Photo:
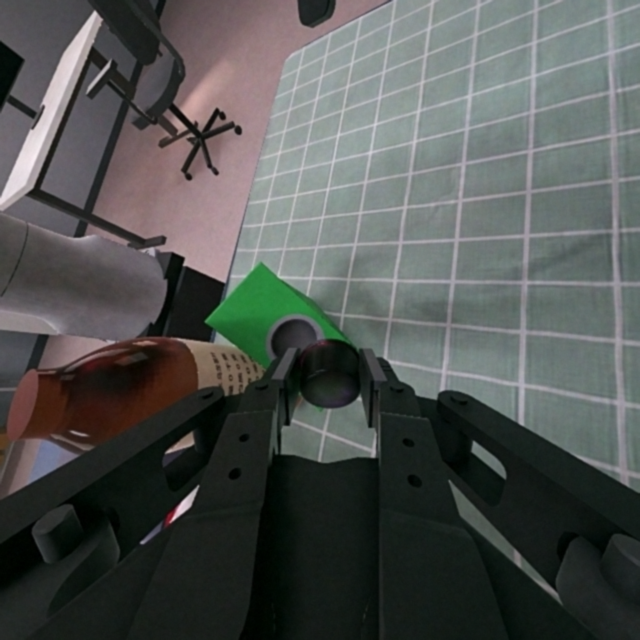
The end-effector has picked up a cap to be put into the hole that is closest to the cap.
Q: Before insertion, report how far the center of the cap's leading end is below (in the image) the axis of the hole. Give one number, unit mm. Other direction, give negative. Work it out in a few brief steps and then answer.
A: Leading end at (329, 360), hole at (296, 343)
Gap along the axis ≈ 37.6 mm
Pushed straight in, it lands at (316, 347)
Its miss has a component of 4.8 px down in the image
Scale that way ≈ 1.37 px/mm
Offset = 4.8 / 1.37 = 3.5 mm
Answer: 3.5
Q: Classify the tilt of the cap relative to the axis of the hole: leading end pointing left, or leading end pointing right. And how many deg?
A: Right, 13 deg
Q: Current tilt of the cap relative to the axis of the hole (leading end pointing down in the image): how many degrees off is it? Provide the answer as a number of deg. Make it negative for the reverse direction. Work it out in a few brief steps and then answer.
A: Leading end at (329, 360)
20 mm back along its center line: (329, 390)
If it were straight, that would be at (340, 371)
The difference has a component of 21.3 px down in the image
At about 2.03 px/mm, that's 21.3 / 2.03 = 10.5 mm
Its rear end leans asin(10.5 / 20) = 32° that way, so its leading end points up in the image
Answer: -32
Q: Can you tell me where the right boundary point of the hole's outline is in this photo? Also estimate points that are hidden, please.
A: (320, 342)
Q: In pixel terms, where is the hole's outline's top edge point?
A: (296, 318)
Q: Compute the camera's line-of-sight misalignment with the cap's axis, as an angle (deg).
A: 46 deg
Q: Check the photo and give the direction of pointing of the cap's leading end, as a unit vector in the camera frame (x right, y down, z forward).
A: [0.03, -0.59, 0.81]
